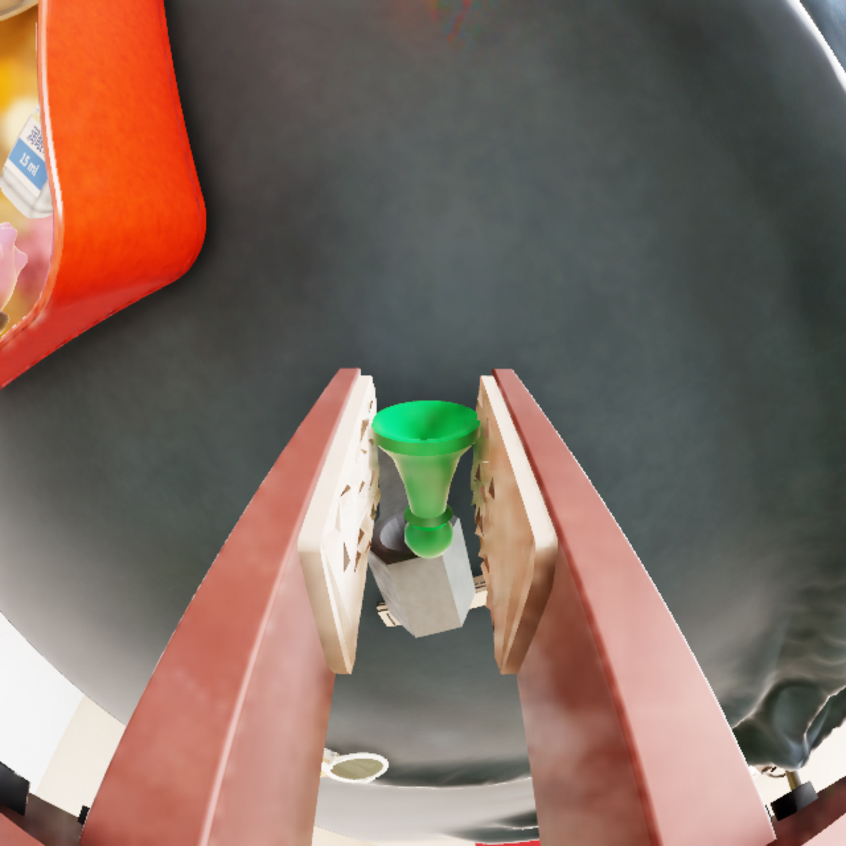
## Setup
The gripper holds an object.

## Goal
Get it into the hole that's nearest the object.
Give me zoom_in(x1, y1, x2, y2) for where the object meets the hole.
zoom_in(280, 380, 560, 660)
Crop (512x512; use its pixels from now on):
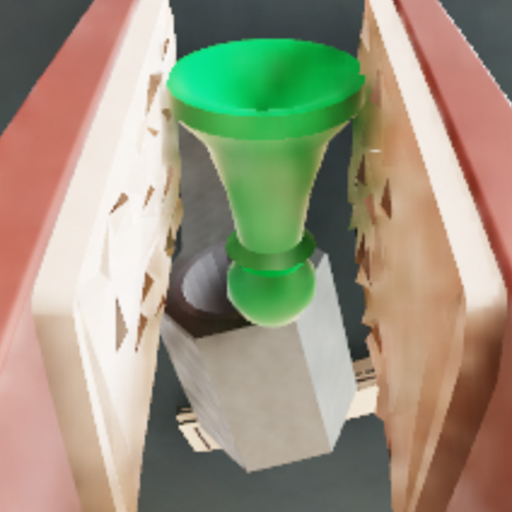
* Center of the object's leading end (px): [272, 314]
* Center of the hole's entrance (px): [235, 275]
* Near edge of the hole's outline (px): [245, 309]
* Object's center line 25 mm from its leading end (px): [265, 87]
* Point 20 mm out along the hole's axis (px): [187, 117]
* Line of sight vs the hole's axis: 52.9°
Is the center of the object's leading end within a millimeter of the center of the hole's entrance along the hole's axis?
Yes
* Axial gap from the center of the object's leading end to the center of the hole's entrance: 0.1 mm
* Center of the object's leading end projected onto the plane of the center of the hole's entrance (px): [272, 314]
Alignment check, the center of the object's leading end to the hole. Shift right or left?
Left
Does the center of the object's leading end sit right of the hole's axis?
Yes
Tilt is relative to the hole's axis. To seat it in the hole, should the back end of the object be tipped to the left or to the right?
left
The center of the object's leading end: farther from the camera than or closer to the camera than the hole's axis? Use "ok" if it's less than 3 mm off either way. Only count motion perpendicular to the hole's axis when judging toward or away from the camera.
Closer
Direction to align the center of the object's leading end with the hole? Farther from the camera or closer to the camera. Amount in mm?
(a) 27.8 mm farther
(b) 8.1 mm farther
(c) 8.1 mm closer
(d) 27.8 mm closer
b
